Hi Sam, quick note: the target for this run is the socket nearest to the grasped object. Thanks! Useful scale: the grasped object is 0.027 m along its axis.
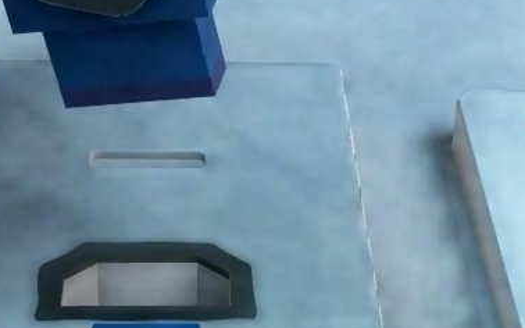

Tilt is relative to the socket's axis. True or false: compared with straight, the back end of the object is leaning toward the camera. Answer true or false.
true

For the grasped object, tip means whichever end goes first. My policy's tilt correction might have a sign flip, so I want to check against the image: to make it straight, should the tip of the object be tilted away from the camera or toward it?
The tip should be tilted toward the camera.

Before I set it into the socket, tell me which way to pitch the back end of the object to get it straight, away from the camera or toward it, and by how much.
Away from the camera by 2°

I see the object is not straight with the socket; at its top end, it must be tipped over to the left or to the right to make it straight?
It must be tipped to the right.

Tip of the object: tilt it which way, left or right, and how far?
14° to the left

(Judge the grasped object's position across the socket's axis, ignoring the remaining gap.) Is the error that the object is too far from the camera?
Yes
